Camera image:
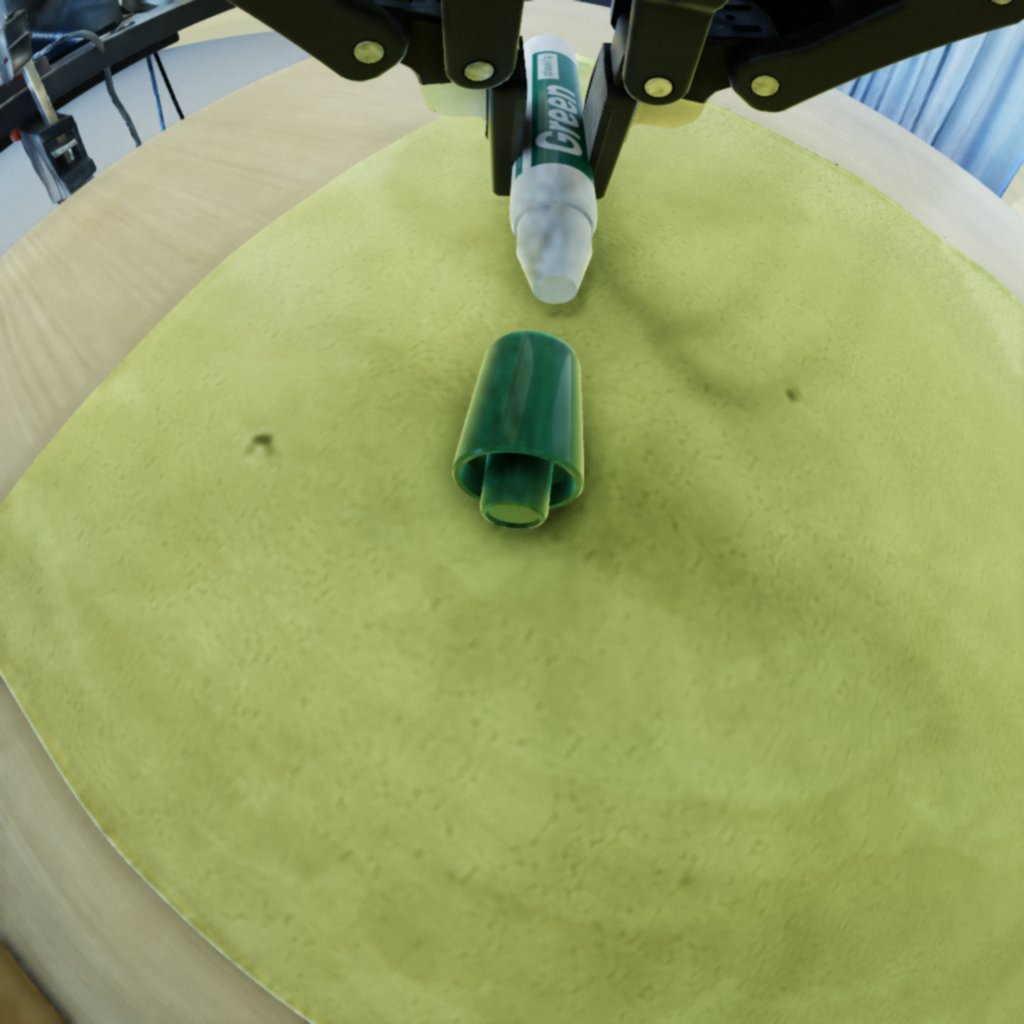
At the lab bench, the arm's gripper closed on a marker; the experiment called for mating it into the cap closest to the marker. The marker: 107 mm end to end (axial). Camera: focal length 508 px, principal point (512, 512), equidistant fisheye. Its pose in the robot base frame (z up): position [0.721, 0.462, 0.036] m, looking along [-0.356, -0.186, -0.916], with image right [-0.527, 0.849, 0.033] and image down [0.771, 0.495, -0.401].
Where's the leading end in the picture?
(555, 290)
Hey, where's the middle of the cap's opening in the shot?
(532, 363)
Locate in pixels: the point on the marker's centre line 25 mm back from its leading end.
(553, 203)
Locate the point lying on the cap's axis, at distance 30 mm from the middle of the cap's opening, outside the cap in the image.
(545, 256)
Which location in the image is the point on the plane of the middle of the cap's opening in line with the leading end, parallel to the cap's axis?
(549, 350)
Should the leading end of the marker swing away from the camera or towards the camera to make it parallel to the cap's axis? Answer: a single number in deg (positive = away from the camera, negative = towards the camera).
-8
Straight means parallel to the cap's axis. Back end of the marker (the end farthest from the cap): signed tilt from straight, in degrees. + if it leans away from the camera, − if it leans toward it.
-8°
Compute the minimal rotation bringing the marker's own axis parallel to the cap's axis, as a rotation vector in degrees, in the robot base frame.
[4, -8, -5]
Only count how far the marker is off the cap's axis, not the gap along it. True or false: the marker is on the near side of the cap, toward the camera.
True
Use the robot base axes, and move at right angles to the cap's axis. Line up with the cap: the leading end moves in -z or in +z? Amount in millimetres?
-z, 3.7 mm
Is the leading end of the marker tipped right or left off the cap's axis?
right
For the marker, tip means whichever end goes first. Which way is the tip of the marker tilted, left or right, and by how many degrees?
Right, 5 degrees
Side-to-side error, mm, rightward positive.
2.5 mm
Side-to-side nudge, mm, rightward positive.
-2.5 mm
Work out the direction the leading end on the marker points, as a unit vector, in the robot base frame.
[0.85, 0.50, -0.14]
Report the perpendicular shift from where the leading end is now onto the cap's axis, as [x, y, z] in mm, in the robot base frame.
[1.1, -2.2, -3.7]
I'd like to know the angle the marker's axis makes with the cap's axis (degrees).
10°
